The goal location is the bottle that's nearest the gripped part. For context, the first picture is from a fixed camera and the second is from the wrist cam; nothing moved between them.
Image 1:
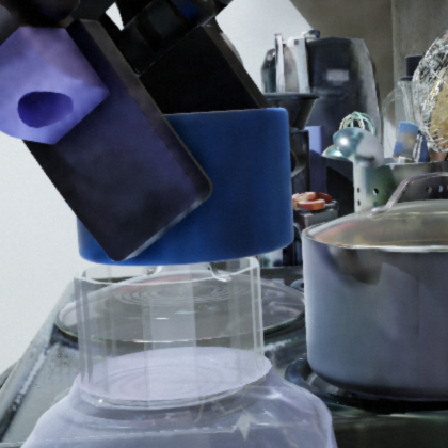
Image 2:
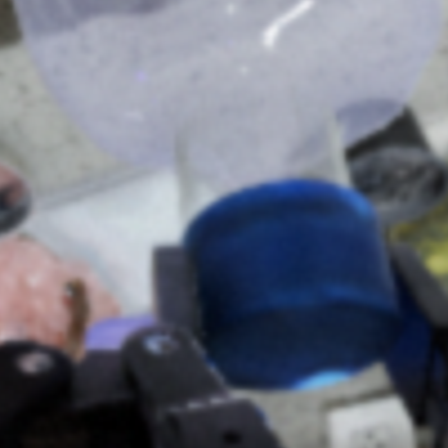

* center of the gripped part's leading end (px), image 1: (187, 250)
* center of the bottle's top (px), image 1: (167, 267)
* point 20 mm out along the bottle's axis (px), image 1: (160, 164)
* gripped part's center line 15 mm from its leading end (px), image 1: (182, 173)
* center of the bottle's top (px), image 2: (266, 215)
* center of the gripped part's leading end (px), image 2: (279, 235)
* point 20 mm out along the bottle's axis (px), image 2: (277, 303)
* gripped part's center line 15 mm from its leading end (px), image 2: (288, 300)
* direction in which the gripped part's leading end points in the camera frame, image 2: [-0.02, -0.78, 0.62]
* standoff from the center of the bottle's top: 2.9 mm
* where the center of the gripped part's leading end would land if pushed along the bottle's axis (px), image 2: (277, 223)
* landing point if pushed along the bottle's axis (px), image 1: (188, 265)
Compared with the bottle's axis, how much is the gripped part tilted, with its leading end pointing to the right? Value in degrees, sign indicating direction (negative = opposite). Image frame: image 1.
0.1
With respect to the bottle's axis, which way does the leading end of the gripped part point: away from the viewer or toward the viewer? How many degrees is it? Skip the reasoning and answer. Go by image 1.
0.6° toward
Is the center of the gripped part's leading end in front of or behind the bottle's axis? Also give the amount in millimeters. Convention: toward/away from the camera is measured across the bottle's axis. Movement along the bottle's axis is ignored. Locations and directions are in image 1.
1.1 mm behind
